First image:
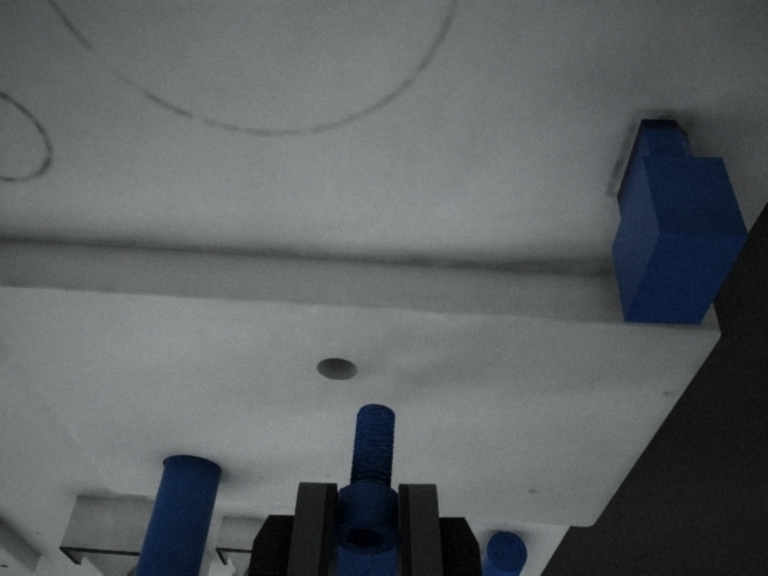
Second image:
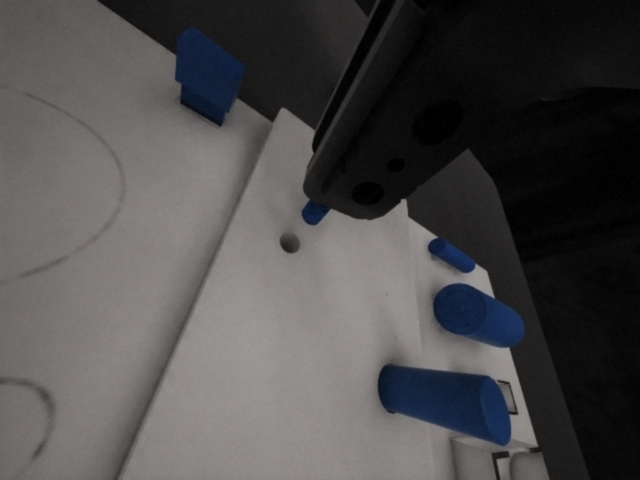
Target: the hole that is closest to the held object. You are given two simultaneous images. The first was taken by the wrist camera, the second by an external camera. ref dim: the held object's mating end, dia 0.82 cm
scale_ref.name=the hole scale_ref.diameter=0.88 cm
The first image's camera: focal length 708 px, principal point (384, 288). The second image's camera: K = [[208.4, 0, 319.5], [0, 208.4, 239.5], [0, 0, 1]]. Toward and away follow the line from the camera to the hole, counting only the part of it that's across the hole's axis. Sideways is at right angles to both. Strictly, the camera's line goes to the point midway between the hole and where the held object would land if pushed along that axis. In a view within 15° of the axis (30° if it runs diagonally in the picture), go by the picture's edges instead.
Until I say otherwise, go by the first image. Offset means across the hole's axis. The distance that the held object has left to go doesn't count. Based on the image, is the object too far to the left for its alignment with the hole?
No
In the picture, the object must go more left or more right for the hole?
More left
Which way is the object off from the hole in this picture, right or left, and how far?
Right, 9.4 mm
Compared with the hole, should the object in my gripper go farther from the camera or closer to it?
It should go closer to the camera.
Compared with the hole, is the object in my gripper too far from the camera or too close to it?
It's too far from the camera.
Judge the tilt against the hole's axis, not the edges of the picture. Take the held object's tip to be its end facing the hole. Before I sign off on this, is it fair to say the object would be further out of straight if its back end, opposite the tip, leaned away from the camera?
No
